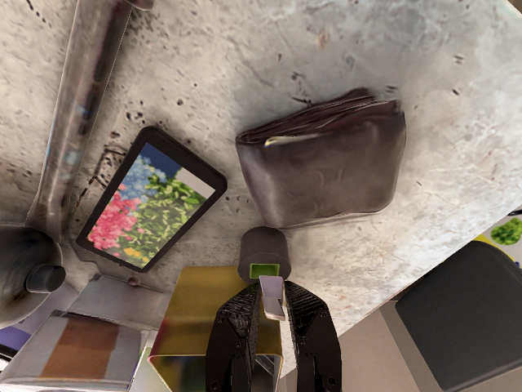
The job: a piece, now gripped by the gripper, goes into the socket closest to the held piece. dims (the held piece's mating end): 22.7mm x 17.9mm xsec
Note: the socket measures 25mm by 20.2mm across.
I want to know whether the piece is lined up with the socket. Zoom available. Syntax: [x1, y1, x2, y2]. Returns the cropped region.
[230, 240, 330, 340]
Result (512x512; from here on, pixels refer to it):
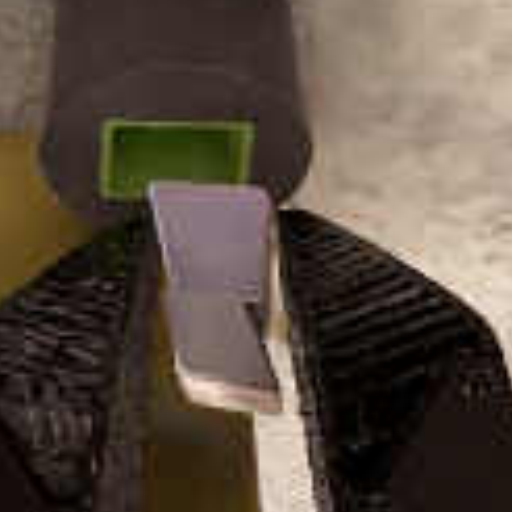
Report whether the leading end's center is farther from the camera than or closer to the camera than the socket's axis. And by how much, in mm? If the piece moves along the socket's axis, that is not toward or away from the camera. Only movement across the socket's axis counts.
Farther, 1.9 mm
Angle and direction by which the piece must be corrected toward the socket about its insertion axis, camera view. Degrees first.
8° clockwise
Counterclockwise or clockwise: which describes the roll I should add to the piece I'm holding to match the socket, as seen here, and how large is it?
Clockwise, 8°.
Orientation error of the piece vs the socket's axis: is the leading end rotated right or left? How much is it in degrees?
Right, 8°
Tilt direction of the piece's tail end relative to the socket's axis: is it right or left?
Left
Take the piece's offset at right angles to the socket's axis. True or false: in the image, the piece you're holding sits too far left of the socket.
False
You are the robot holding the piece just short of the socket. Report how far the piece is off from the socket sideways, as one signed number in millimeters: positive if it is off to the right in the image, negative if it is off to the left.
+6.6 mm
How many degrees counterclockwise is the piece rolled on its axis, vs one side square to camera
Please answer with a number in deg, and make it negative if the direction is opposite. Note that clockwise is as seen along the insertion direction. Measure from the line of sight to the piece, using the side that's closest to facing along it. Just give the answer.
7
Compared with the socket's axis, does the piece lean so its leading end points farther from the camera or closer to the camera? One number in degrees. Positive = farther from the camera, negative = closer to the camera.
-9
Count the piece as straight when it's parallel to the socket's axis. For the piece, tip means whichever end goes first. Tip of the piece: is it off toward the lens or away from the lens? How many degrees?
Toward the lens, 9°
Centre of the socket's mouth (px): (175, 161)
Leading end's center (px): (212, 204)
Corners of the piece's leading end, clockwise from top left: (148, 176), (270, 185), (273, 231), (158, 222)
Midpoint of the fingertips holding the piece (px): (214, 229)
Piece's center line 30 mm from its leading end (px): (196, 381)
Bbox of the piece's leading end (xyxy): [148, 176, 273, 231]
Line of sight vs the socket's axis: 53°
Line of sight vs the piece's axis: 65°
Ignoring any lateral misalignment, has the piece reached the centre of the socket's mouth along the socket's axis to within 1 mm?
No
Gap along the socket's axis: 8.2 mm
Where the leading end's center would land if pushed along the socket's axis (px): (210, 166)
